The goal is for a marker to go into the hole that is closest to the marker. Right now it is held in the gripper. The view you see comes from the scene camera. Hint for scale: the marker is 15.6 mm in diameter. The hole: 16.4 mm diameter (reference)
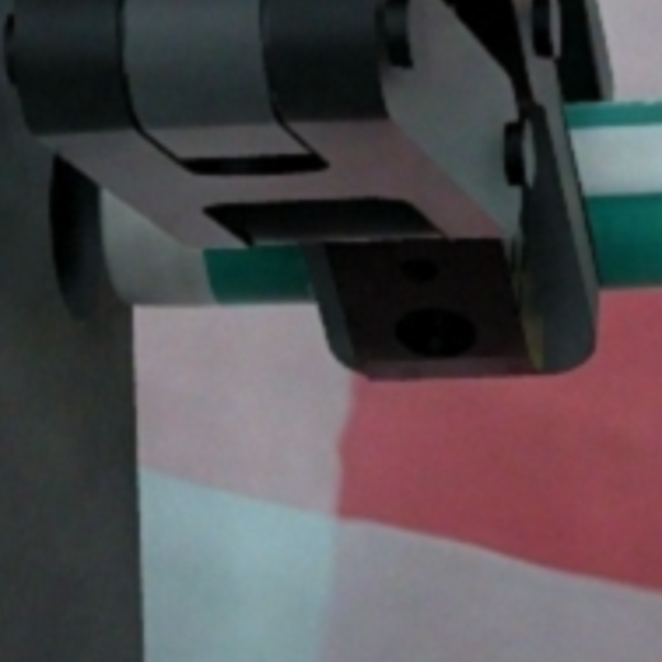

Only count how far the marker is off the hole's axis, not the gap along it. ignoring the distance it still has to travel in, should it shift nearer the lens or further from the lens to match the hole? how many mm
nearer the lens, 4.6 mm

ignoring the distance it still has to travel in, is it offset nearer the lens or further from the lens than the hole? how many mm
further from the lens, 4.6 mm

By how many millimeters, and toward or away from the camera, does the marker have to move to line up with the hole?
4.6 mm toward the camera.
